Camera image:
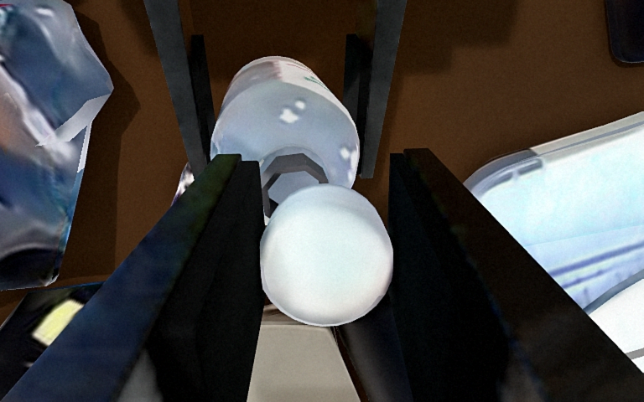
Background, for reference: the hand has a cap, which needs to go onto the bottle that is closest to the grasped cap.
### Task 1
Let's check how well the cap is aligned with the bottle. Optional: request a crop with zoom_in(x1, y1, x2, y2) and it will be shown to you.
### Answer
zoom_in(240, 100, 460, 320)
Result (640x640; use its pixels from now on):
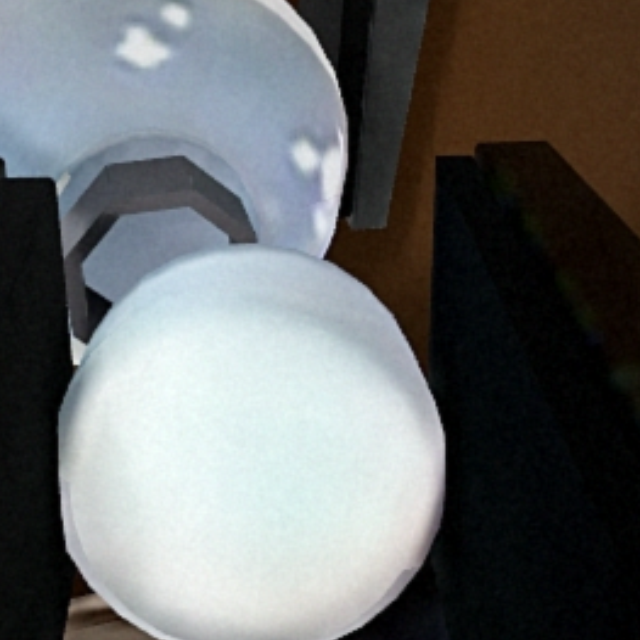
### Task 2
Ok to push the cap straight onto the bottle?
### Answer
Not yet. Swing the cap's rear end 6° to the right and 13° away from the viewer, pivoting on its leading end. Move the cap 3.4 mm to the left and 1.9 mm away from the viewer. Then push it straight on.
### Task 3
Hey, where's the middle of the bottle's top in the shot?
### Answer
(164, 287)
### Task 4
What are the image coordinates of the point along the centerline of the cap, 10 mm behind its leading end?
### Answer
(248, 470)
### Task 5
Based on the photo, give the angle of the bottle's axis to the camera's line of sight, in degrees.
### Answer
24°
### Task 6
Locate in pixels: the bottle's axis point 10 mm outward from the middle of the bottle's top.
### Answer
(177, 340)
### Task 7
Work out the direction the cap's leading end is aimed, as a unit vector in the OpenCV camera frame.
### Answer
[0.01, -0.23, 0.97]
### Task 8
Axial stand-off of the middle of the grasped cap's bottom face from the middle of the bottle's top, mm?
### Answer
26.5 mm
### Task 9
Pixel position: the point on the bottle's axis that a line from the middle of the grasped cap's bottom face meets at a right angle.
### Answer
(203, 453)
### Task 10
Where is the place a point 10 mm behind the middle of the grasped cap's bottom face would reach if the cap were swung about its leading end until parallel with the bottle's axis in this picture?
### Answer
(275, 500)
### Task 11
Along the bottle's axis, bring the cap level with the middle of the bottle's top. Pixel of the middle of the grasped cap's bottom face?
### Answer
(199, 256)
